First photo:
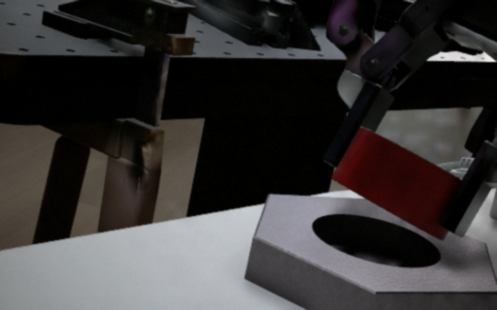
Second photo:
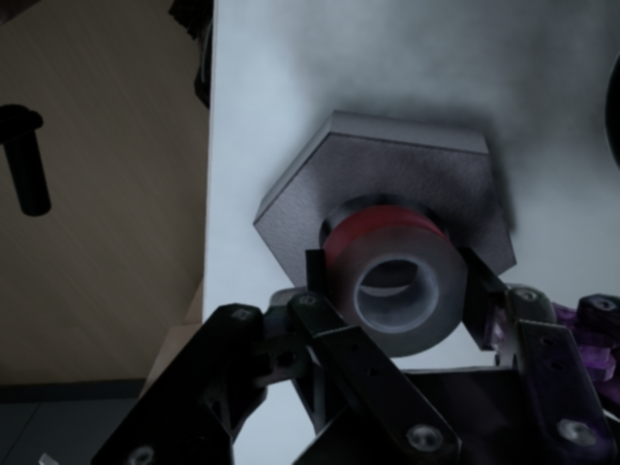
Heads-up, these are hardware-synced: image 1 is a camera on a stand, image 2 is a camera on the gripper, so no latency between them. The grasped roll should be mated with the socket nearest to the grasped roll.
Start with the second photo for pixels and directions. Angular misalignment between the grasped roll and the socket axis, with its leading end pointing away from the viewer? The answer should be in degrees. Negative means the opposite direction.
20

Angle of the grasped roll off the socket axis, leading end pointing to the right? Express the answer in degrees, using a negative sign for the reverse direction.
-10

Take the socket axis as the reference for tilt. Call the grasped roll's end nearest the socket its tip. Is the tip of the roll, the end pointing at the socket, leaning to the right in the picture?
No
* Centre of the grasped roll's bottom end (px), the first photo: [386, 209]
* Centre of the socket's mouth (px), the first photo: [376, 239]
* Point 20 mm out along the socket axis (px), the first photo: [387, 194]
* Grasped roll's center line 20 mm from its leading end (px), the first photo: [410, 167]
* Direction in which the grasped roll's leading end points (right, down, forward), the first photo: [-0.49, 0.87, 0.03]
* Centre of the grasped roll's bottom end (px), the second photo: [384, 266]
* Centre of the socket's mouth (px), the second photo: [382, 244]
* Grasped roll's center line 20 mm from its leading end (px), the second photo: [394, 289]
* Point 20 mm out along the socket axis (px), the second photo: [382, 279]
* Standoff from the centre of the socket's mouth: 13.4 mm
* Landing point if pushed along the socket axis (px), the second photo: [384, 243]
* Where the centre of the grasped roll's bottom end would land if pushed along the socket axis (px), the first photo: [378, 239]
